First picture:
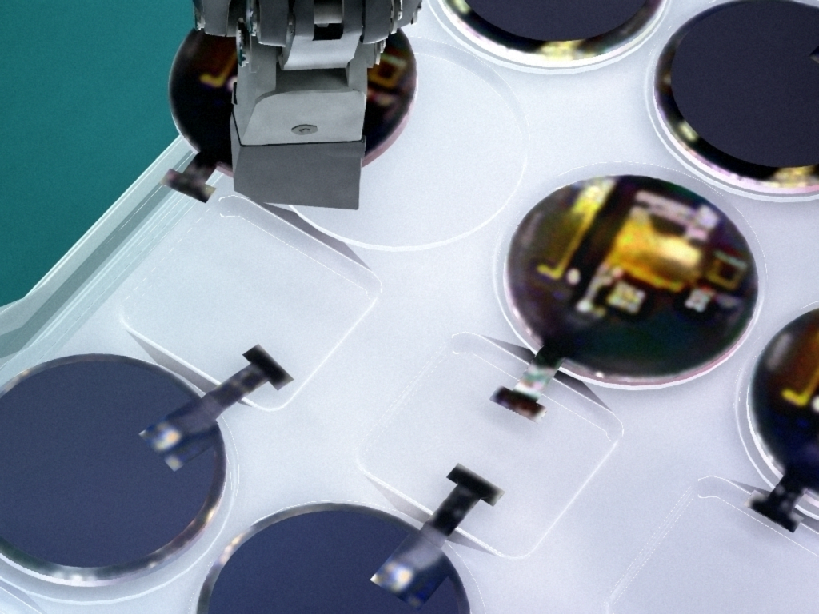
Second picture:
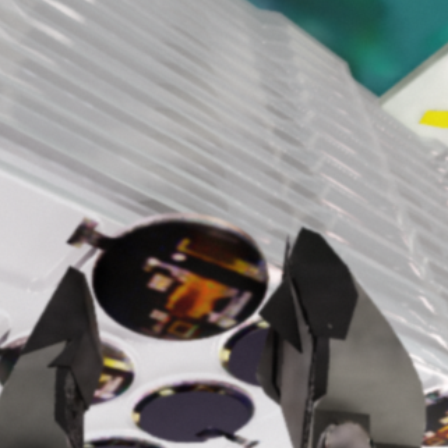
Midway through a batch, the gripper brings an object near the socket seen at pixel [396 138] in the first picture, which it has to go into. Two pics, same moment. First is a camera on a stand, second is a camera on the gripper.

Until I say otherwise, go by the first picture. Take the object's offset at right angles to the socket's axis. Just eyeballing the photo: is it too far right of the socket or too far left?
It's too far left.
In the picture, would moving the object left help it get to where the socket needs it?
No
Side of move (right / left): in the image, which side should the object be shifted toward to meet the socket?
Right
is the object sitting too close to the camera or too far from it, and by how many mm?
too far from the camera, 5.6 mm
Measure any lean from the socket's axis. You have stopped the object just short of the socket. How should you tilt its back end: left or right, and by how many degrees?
Right, 5°
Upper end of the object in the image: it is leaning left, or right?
left
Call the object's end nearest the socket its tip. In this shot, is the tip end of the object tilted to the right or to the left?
It's tilted to the right.
